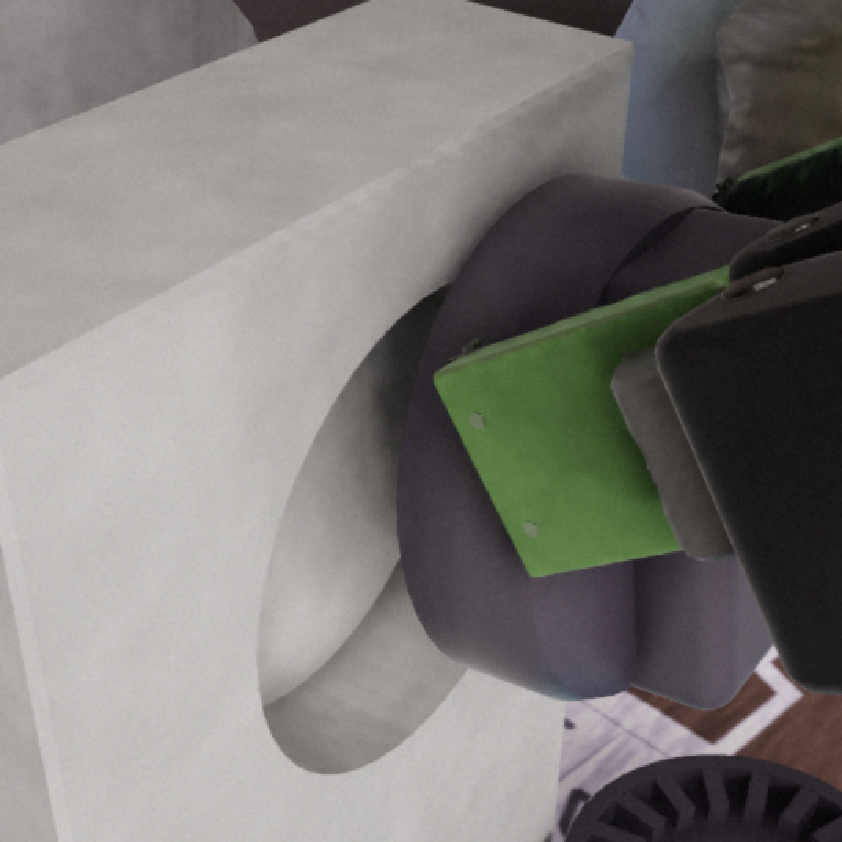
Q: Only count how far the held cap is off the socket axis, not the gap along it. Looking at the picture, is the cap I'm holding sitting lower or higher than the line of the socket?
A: higher
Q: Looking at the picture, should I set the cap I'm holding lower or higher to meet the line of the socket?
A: lower
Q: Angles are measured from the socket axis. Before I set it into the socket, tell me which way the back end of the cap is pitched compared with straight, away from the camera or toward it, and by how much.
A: Toward the camera by 6°
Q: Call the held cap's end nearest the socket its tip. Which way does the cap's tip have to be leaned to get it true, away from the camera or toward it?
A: Toward
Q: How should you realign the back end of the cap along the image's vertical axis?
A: Tilt it down
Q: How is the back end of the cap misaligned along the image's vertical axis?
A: Tilted up
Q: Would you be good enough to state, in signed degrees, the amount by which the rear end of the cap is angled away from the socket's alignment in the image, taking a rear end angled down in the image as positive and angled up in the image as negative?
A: -5°
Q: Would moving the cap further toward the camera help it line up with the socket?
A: Yes
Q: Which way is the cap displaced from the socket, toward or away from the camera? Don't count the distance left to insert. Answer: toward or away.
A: away
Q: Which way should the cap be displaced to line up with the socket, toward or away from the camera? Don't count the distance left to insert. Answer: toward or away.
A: toward
